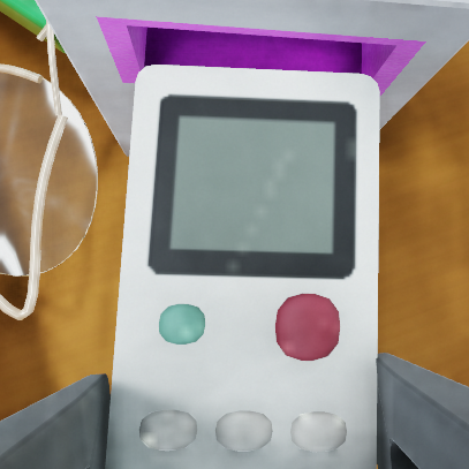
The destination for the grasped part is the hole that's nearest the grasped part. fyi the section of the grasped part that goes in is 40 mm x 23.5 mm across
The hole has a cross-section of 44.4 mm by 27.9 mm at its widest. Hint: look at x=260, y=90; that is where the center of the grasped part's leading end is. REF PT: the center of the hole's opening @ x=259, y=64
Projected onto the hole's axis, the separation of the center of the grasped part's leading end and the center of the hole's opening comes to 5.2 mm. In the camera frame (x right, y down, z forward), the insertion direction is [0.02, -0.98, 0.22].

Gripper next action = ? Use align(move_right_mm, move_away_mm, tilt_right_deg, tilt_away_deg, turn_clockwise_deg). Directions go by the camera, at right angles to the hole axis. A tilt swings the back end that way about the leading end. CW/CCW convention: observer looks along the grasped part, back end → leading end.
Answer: align(-0.3, 0.2, 0, 0, 5)
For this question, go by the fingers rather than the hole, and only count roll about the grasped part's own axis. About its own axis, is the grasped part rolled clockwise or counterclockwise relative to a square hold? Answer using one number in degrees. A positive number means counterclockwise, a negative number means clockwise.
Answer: 1
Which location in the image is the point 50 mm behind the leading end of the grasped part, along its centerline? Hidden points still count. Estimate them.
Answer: x=248, y=379
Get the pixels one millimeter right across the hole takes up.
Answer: 5.5
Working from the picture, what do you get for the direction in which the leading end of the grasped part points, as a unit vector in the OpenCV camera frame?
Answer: [0.02, -0.98, 0.22]
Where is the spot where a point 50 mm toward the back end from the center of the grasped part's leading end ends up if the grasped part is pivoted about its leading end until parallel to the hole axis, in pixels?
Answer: x=249, y=379
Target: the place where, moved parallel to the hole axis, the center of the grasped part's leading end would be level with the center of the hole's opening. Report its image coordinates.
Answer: x=261, y=63
